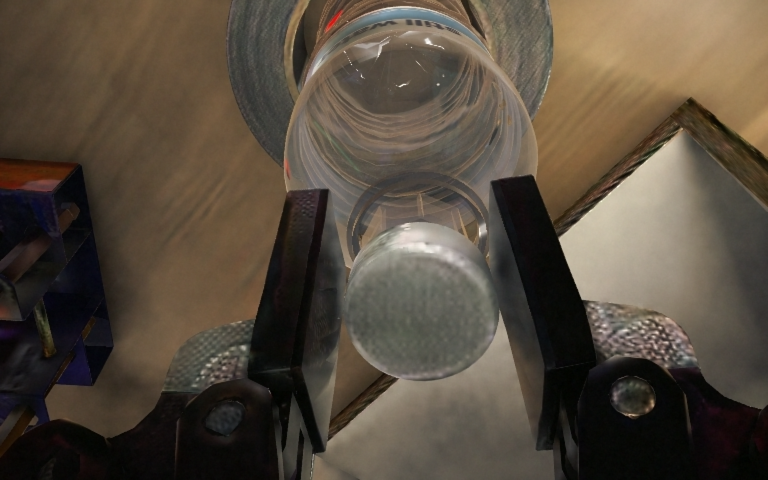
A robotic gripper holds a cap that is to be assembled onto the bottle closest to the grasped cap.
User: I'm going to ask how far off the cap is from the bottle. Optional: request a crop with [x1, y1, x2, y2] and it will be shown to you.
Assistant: [260, 140, 520, 400]
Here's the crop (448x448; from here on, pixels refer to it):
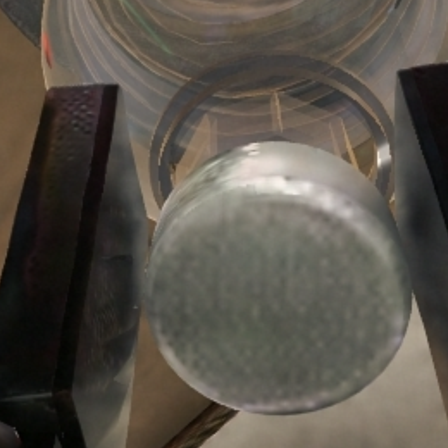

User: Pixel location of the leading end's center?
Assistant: [276, 257]

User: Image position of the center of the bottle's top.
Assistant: [270, 209]

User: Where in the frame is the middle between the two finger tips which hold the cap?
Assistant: [267, 140]

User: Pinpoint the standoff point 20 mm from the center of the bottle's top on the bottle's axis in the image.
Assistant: [280, 322]

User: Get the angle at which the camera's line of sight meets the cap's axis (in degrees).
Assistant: 29°

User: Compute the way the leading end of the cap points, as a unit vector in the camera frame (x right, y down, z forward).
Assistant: [0.01, -0.42, 0.91]

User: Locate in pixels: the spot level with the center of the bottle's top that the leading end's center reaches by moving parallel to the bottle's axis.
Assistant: [271, 210]

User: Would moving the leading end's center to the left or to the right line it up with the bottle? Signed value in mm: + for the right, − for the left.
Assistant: 0

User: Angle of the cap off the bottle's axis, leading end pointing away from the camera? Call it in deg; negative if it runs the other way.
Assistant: +6

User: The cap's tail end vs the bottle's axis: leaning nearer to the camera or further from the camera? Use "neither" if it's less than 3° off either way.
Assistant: nearer

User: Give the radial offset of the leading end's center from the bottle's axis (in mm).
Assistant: 0 mm
